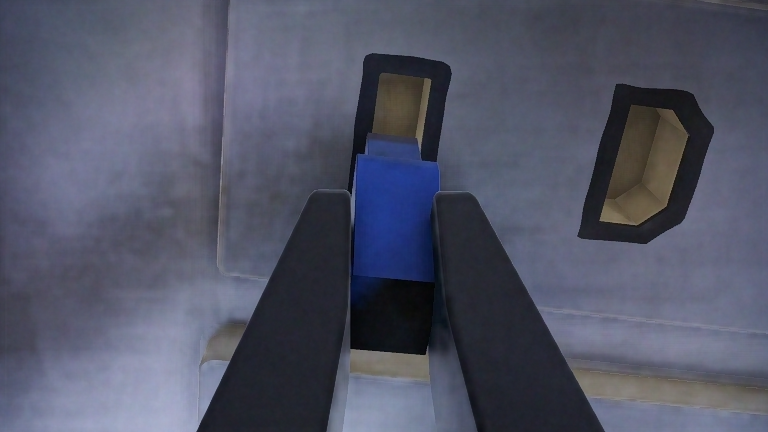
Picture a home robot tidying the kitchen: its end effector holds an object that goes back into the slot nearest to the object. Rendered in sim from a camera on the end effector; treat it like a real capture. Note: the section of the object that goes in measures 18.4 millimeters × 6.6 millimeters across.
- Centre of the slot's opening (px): x=396, y=142
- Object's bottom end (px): x=383, y=197
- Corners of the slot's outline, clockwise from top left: x=379, y=71, x=433, y=78, x=412, y=207, x=362, y=201
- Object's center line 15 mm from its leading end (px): x=387, y=259
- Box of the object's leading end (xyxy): [352, 132, 417, 255]
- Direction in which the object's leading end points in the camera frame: [-0.03, -0.51, 0.86]
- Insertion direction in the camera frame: [-0.02, -0.39, 0.92]
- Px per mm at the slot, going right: 7.0
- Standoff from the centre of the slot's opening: 8.3 mm
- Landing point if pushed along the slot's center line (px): x=382, y=176

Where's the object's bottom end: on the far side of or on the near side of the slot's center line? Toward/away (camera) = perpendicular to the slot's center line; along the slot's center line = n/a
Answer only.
Far side

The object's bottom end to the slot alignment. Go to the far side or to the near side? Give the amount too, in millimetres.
5.1 mm to the near side

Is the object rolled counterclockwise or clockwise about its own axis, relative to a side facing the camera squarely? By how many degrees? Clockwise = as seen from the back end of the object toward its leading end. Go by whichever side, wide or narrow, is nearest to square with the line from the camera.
11° clockwise

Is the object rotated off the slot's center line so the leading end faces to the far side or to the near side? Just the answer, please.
Near side

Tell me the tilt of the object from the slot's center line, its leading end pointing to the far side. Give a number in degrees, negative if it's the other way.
-8

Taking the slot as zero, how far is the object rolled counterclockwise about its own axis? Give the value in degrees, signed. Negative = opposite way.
0

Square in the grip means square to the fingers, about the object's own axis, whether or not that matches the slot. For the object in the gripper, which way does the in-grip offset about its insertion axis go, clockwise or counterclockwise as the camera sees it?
clockwise

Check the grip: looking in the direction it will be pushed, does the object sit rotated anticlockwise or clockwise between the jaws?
It sits rotated clockwise between the jaws.

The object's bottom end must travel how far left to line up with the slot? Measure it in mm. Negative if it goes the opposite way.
-2.4

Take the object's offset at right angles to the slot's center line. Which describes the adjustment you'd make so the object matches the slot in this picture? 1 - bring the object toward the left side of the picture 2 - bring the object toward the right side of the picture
2

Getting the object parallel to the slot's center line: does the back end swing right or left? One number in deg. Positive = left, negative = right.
0
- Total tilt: 8°
